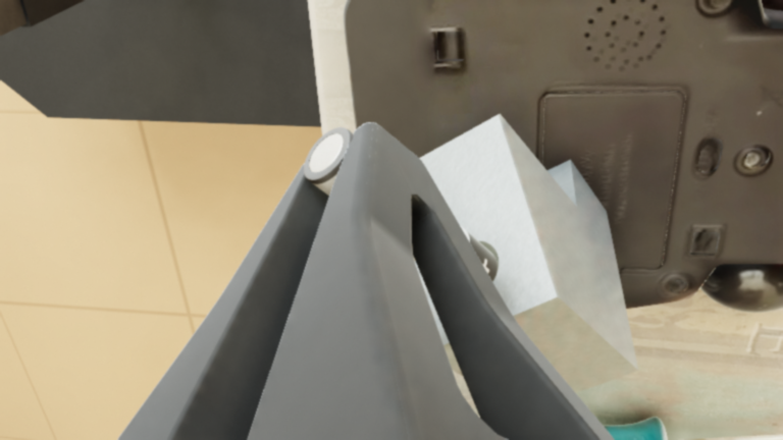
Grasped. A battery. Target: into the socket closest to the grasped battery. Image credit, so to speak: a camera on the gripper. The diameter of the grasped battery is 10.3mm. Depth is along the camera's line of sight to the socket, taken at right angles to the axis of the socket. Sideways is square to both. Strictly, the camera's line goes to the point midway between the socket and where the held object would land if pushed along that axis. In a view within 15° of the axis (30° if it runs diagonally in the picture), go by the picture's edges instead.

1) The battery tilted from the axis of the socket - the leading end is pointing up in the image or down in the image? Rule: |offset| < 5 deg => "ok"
ok

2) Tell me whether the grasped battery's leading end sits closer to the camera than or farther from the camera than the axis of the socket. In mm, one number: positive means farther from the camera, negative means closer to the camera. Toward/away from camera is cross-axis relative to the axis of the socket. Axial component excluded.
-8.8

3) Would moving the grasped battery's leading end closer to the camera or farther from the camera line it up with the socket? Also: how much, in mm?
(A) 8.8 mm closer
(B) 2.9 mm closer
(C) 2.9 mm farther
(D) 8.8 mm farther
D

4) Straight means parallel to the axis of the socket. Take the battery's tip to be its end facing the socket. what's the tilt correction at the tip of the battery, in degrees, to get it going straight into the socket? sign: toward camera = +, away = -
-8°

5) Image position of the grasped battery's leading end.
(480, 277)

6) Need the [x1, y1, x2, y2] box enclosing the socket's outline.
[446, 240, 498, 295]

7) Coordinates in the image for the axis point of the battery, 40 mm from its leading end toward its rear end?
(342, 166)

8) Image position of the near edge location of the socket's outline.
(491, 283)

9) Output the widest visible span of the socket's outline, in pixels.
59 px

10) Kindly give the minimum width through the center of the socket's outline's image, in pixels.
47 px

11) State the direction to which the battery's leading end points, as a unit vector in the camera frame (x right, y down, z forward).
[0.63, 0.50, 0.60]

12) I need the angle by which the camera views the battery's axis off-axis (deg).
45 deg

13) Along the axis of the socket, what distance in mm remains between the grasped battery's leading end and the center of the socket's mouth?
7.6 mm

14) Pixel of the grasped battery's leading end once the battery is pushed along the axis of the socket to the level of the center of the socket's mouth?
(497, 291)
